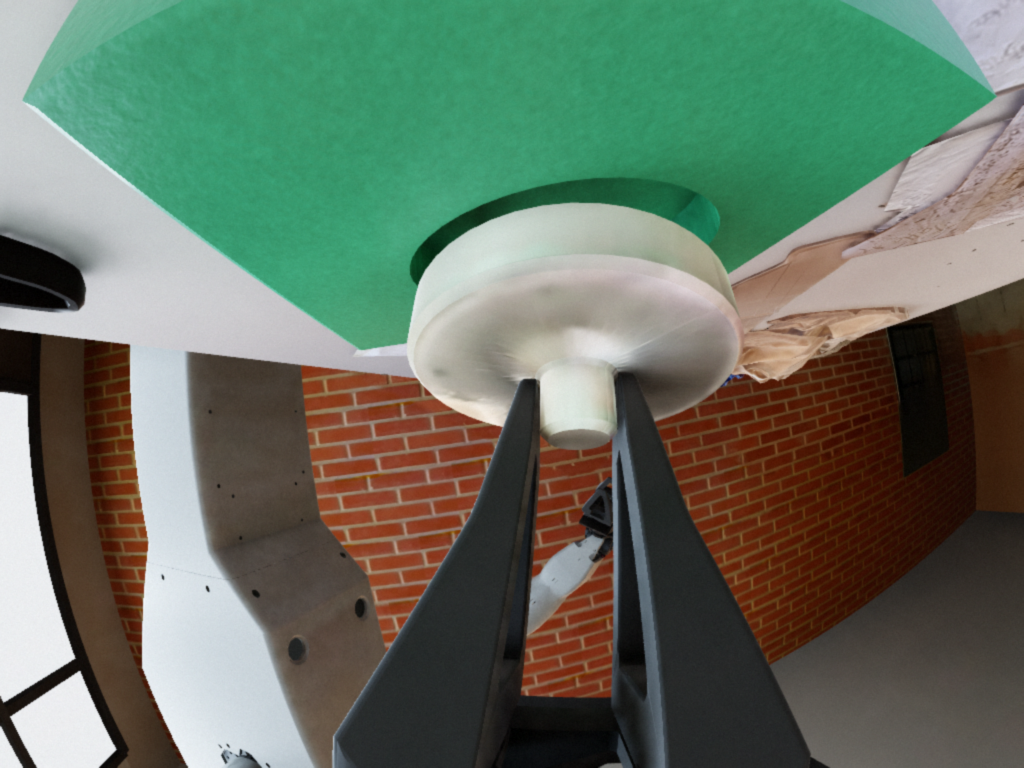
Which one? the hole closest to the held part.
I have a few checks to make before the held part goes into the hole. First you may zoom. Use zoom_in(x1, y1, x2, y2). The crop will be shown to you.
zoom_in(340, 30, 900, 590)
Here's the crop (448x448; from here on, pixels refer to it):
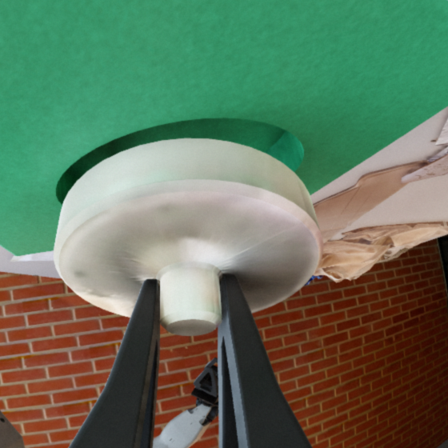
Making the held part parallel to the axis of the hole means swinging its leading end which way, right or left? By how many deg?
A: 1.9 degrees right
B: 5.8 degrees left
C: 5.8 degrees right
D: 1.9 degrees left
B
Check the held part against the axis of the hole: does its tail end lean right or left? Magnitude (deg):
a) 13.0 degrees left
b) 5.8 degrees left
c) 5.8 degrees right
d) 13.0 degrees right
b
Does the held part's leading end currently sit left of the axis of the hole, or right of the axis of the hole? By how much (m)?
0.001 m left
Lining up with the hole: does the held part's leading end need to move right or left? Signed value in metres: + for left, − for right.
-0.001
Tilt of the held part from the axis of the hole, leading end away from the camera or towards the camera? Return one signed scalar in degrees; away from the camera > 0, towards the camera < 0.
23.1
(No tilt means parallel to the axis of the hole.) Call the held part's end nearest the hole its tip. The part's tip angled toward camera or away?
away
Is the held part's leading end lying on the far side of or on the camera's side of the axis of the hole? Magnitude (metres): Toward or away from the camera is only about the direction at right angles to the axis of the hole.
0.000 m
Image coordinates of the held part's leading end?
(187, 232)
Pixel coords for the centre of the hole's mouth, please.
(182, 182)
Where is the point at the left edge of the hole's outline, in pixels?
(64, 207)
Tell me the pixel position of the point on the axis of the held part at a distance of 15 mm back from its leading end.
(189, 281)
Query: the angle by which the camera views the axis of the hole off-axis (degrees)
70.2
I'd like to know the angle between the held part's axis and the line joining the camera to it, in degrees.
55.3
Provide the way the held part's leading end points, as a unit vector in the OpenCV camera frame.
[0.03, -0.89, 0.45]
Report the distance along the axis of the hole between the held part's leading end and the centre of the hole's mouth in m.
0.015 m
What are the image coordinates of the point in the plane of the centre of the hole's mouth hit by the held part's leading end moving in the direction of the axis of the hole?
(178, 183)
